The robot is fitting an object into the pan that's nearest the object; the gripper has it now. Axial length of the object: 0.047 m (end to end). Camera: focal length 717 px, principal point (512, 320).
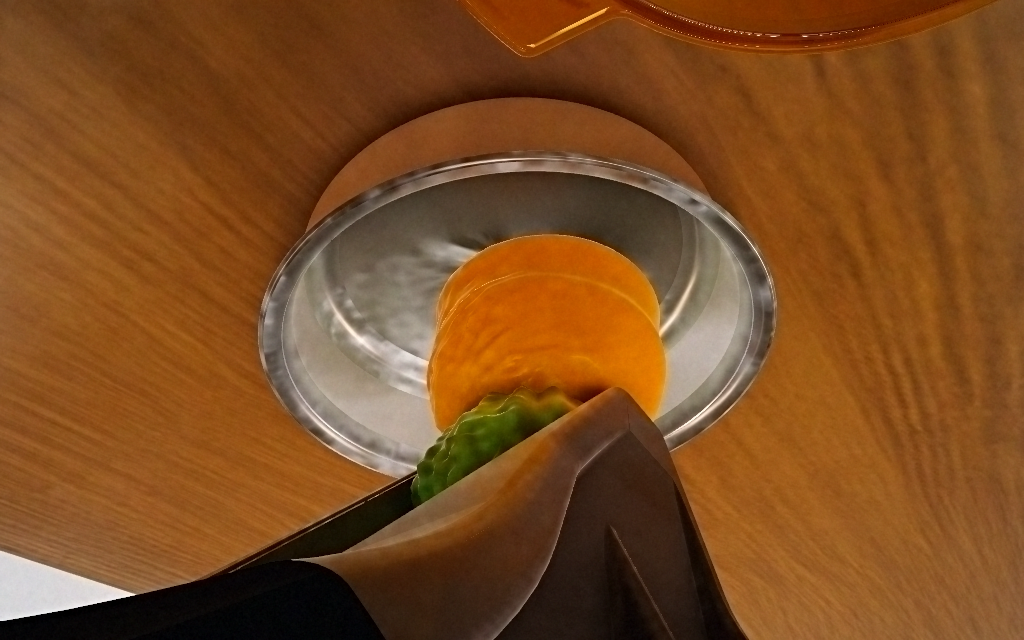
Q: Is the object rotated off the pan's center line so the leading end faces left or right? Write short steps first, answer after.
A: Leading end at (546, 321)
20 mm back along its center line: (547, 411)
If it were straight, that would be at (558, 418)
The difference has a component of 10.6 px left
At about 6.63 px/mm, that's 10.6 / 6.63 = 1.6 mm
Its back end leans asin(1.6 / 20) = 5° that way, so its leading end points right
=> Right
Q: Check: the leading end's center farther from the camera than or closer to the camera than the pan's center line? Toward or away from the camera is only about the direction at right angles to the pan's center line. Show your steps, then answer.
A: Leading end at (546, 321), pan at (520, 367)
Gap along the axis ≈ 3.8 mm
Pushed straight in, it lands at (544, 305)
Its miss has a component of 59.8 px closer to the camera
Scale that way ≈ 3.57 px/mm
Offset = 59.8 / 3.57 = 16.8 mm
=> Closer
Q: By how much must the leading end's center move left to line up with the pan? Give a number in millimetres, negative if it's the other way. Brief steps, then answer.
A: Leading end at (546, 321), pan at (520, 367)
Gap along the axis ≈ 3.8 mm
Pushed straight in, it lands at (544, 305)
Its miss has a component of 30.0 px right
Scale that way ≈ 5.47 px/mm
Offset = 30.0 / 5.47 = 5.5 mm
=> 5.5
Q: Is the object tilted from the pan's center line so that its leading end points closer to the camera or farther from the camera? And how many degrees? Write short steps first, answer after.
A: Leading end at (546, 321)
20 mm back along its center line: (547, 411)
If it were straight, that would be at (558, 418)
The difference has a component of 7.3 px closer to the camera
At about 3.79 px/mm, that's 7.3 / 3.79 = 1.9 mm
Its back end leans asin(1.9 / 20) = 5° that way, so its leading end points farther from the camera
=> Farther, 5 degrees
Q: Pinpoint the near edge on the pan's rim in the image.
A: (496, 172)
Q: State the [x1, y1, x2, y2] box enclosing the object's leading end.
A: [437, 231, 658, 393]
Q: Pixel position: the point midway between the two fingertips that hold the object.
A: (532, 450)
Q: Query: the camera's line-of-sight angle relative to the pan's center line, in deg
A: 52 degrees
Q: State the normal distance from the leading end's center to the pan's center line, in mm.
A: 17.6 mm
